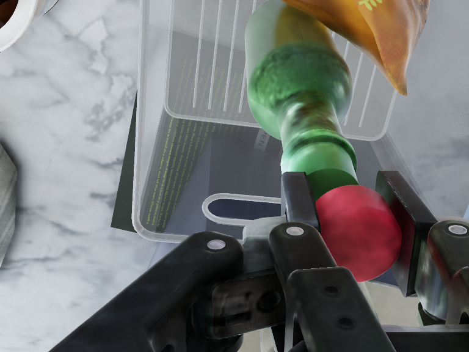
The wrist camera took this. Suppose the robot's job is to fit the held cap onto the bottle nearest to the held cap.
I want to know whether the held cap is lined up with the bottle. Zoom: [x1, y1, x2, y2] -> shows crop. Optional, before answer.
[230, 140, 420, 330]
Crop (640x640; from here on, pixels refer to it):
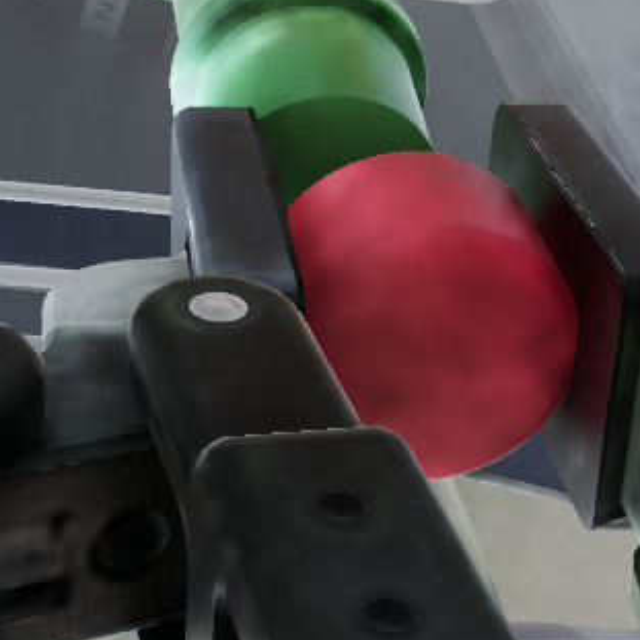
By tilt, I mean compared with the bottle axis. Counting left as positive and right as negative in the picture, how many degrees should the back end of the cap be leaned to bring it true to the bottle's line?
3°
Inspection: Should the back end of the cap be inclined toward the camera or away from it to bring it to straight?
The back end should be inclined 4° away from the camera.
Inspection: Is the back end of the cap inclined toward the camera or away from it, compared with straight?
The back end is inclined 4° toward the camera.
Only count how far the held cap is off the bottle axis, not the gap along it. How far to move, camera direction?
1 mm away from the camera.
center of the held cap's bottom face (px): [396, 274]
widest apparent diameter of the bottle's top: 230 px
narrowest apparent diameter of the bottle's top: 188 px
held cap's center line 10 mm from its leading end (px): [423, 339]
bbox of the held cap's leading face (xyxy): [256, 150, 538, 391]
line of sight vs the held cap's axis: 33°
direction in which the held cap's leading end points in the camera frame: [-0.02, -0.44, 0.90]
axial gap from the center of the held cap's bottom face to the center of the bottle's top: 16 mm
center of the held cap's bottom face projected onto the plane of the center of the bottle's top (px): [366, 174]
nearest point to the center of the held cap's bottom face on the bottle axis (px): [352, 295]
